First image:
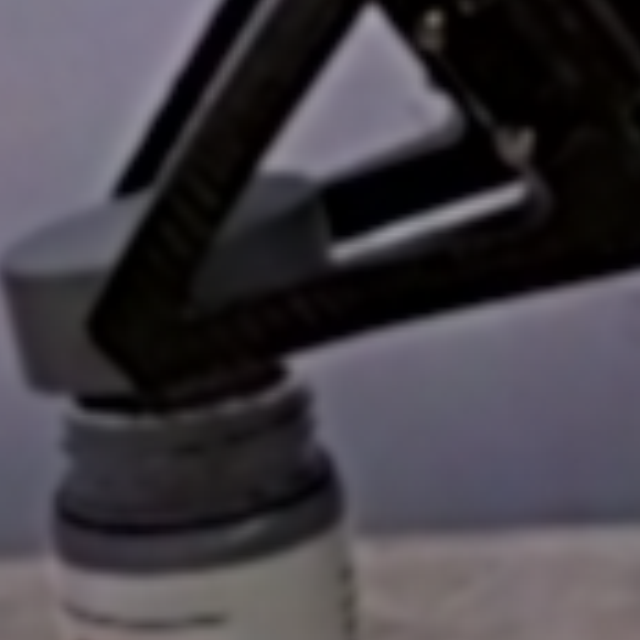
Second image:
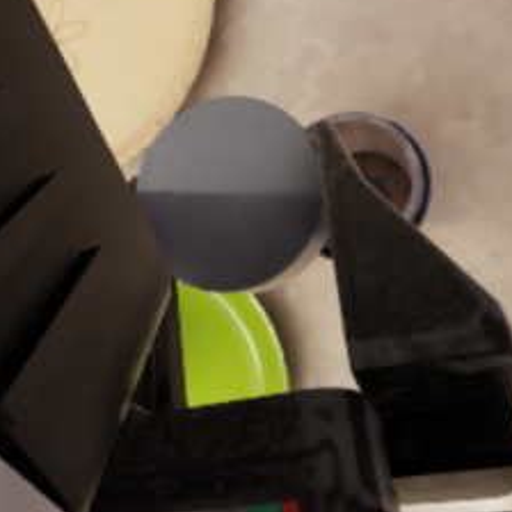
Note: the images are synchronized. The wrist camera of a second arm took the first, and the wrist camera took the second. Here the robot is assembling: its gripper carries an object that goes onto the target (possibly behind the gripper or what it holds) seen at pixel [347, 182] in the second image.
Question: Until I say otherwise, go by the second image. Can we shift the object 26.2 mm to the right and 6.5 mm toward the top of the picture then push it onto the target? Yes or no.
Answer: No. Swing the object's tail end 2.1 degrees to the right and 6.3 degrees toward the bottom of the picture, pivoting on its bottom. Then make that move, and slide it straight on.
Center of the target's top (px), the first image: (182, 383)
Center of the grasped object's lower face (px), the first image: (181, 334)
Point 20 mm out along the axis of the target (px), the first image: (169, 262)
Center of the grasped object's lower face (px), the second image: (245, 203)
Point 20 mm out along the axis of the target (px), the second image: (341, 175)
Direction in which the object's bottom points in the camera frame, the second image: [0.30, 0.11, 0.95]
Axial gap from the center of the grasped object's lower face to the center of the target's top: 14.7 mm
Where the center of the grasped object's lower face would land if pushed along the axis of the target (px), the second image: (258, 205)
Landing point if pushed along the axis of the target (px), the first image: (192, 429)
